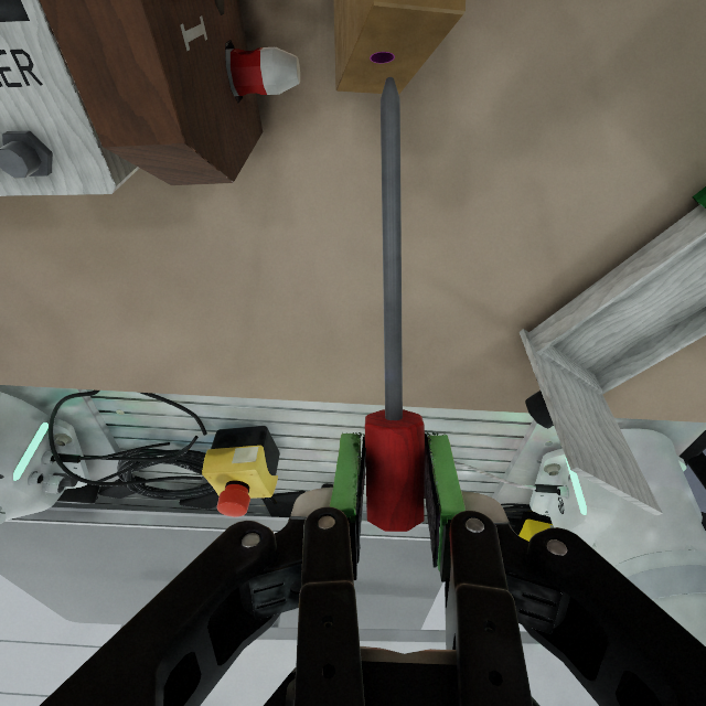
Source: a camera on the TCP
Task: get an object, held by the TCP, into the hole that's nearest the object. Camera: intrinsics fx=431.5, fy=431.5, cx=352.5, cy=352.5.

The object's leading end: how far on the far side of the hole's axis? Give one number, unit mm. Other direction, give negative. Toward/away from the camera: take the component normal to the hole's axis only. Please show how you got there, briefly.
Leading end at [389, 78], hole at [382, 57]
Gap along the axis ≈ 6.3 mm
Pushed straight in, it lands at [389, 54]
Its miss has a component of 2.6 px to the near side
Scale that way ≈ 1.57 px/mm
Offset = 2.6 / 1.57 = 1.7 mm
Answer: -1.7
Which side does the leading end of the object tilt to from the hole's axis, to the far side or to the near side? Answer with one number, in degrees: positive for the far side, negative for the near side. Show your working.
If it were straight, the object would be seen about 69° from end-on
It's seen about 68° from end-on
Its tail end leans 69 - 68 = 1° to the near side, so its leading end points to the far side
Answer: +1
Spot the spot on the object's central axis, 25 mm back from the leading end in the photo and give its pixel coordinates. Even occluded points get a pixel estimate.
[390, 166]
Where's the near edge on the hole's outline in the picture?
[382, 52]
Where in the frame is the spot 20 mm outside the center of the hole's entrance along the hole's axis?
[382, 129]
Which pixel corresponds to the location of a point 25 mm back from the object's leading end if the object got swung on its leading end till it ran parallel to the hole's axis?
[390, 167]
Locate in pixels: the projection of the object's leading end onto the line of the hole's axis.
[382, 80]
